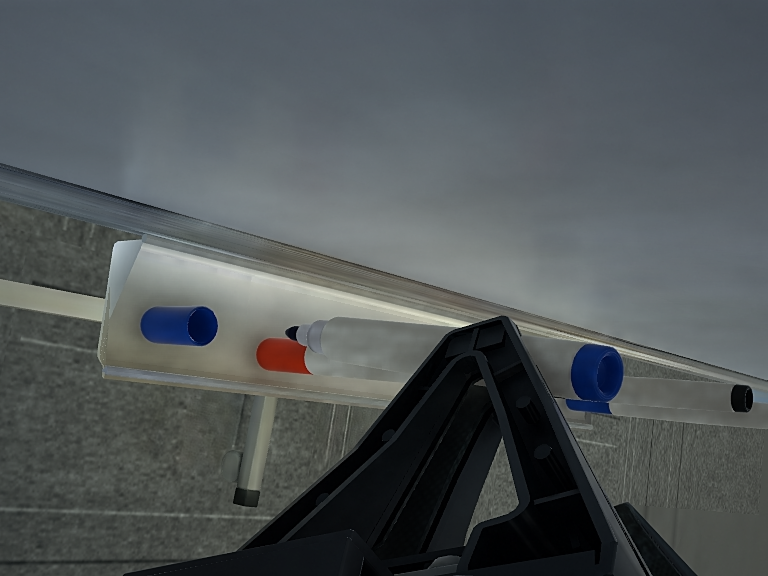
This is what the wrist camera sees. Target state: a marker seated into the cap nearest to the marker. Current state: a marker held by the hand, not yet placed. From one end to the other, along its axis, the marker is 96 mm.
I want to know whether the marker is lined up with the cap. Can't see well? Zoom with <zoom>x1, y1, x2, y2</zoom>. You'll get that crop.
<zoom>100, 210, 390, 500</zoom>
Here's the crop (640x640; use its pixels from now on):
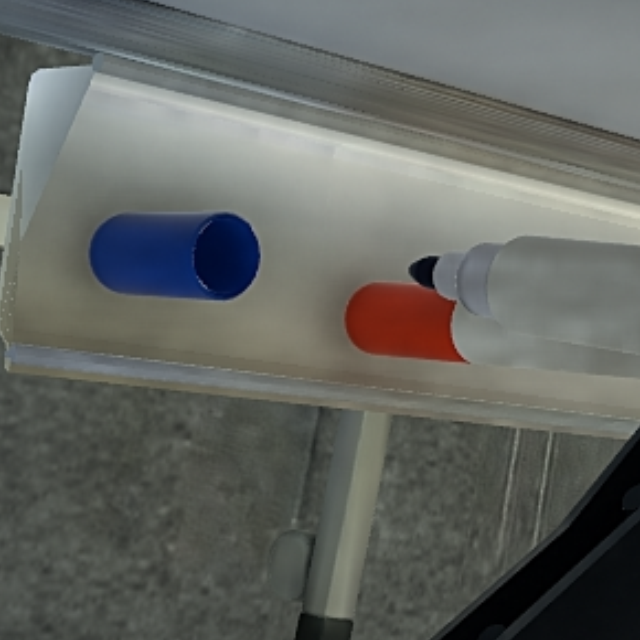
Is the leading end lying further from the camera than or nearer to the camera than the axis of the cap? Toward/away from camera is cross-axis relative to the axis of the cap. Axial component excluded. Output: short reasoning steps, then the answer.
Leading end at (413, 270), cap at (225, 256)
Gap along the axis ≈ 22.7 mm
Pushed straight in, it lands at (290, 261)
Its miss has a component of 64.9 px further from the camera
Scale that way ≈ 6.59 px/mm
Offset = 64.9 / 6.59 = 9.8 mm
So: Further
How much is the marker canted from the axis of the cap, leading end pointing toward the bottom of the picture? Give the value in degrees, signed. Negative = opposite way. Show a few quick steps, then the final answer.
Leading end at (413, 270)
30 mm back along its center line: (583, 292)
If it were straight, that would be at (602, 283)
The difference has a component of 10.2 px toward the bottom of the picture
At about 9.48 px/mm, that's 10.2 / 9.48 = 1.1 mm
Its tail end leans asin(1.1 / 30) = 2° that way, so its leading end points toward the top of the picture
So: -2
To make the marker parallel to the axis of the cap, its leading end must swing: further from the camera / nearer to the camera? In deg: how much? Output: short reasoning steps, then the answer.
If it were straight, the marker would be seen about 42° from end-on
It's seen about 37° from end-on
Its tail end leans 42 - 37 = 5° nearer to the camera, so its leading end points further from the camera
So: Nearer, 5°
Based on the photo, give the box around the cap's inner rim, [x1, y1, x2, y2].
[195, 219, 255, 293]
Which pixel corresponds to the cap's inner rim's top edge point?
(228, 219)
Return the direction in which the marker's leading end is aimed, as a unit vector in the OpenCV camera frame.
[-0.68, -0.04, 0.74]
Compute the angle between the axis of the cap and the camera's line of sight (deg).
37°
